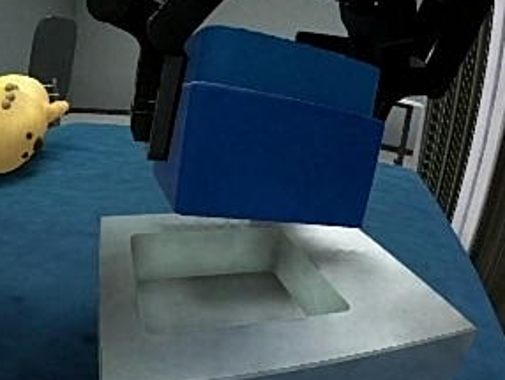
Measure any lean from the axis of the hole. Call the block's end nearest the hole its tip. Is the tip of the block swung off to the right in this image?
No.
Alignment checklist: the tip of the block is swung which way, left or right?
left
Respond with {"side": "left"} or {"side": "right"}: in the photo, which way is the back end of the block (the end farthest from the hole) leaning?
{"side": "right"}
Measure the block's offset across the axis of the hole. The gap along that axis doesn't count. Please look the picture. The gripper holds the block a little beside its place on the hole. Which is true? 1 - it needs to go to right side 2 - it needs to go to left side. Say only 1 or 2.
2
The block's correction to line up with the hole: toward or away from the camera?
Toward
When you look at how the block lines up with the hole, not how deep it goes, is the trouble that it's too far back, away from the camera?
Yes
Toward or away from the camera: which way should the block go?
Toward the camera
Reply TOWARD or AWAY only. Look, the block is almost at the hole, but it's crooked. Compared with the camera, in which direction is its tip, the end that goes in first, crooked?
TOWARD
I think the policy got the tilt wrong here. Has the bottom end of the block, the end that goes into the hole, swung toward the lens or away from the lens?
toward
